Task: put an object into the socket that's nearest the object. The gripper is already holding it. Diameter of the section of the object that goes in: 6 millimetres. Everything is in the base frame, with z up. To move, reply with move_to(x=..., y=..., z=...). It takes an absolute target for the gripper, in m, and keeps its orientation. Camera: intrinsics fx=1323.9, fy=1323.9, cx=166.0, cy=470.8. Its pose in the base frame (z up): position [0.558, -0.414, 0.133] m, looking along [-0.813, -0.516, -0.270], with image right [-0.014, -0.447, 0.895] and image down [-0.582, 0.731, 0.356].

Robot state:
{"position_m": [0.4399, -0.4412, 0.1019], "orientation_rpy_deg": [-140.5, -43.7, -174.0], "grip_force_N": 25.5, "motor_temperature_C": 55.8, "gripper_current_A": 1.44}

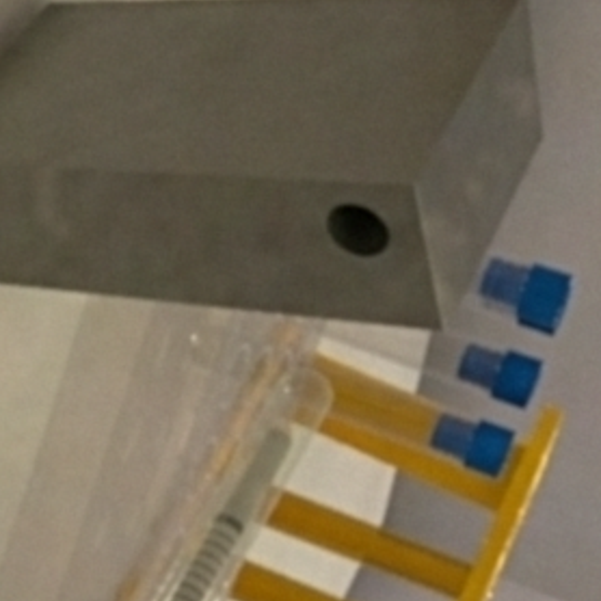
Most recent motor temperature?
55.8 C
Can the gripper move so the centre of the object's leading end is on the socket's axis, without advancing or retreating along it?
move_to(x=0.4346, y=-0.4412, z=0.0964)
